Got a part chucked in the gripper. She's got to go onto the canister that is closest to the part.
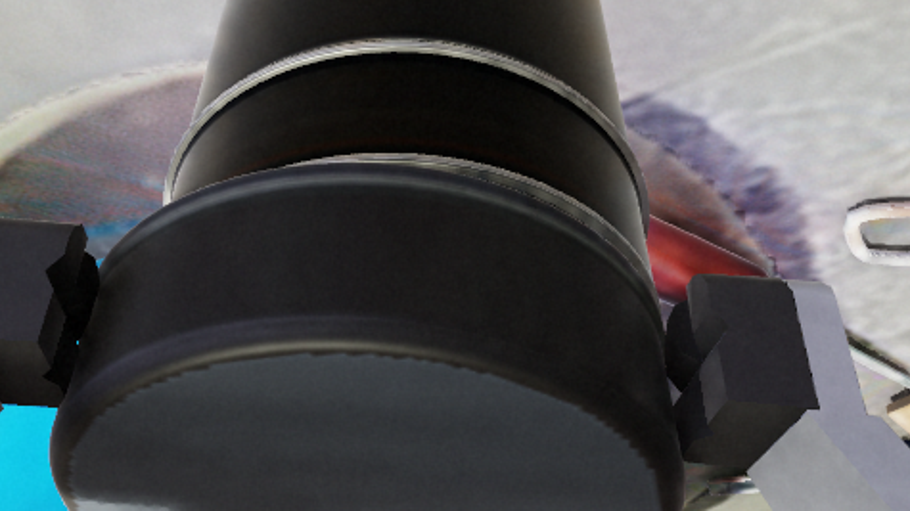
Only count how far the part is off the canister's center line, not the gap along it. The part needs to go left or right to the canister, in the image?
Right
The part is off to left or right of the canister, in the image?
Left
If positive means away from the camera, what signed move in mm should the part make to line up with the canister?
+6.3 mm
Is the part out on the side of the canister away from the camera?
No
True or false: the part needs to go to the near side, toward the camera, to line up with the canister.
False
